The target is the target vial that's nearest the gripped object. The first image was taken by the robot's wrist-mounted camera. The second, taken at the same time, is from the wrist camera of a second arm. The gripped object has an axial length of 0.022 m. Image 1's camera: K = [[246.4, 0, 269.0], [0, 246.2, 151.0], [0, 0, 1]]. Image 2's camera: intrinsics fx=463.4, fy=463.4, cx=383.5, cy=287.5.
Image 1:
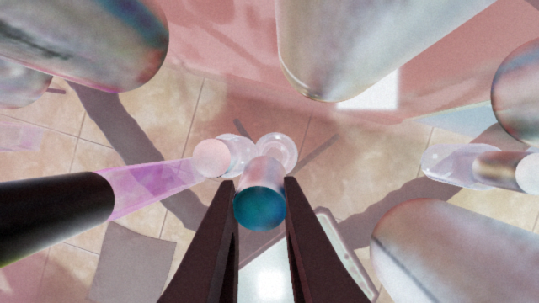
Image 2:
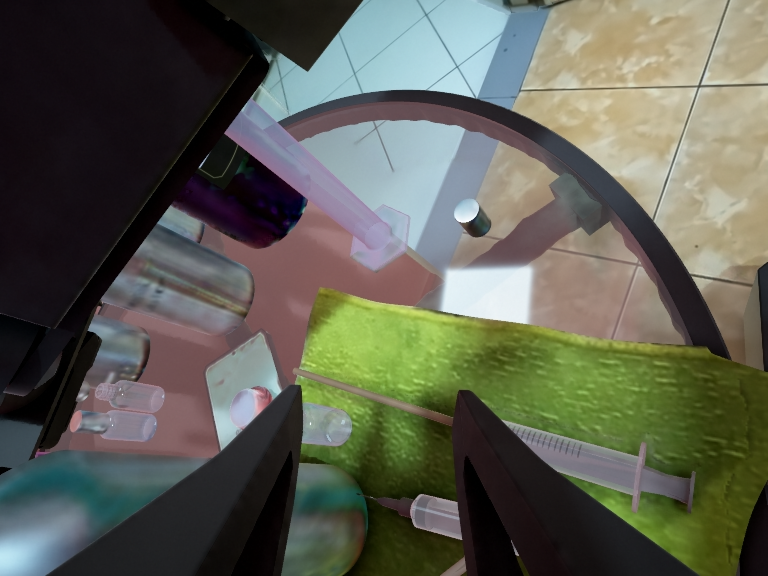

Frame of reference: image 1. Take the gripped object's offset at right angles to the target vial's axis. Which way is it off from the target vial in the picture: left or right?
Left
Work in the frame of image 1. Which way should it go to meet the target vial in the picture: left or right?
Right
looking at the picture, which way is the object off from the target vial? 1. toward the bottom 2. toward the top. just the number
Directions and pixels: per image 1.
1
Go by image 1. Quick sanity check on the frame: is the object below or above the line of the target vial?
Below
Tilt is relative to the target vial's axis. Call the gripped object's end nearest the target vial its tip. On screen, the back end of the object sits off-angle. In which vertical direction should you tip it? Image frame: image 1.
Up
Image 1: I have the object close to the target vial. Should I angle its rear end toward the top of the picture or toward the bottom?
Top
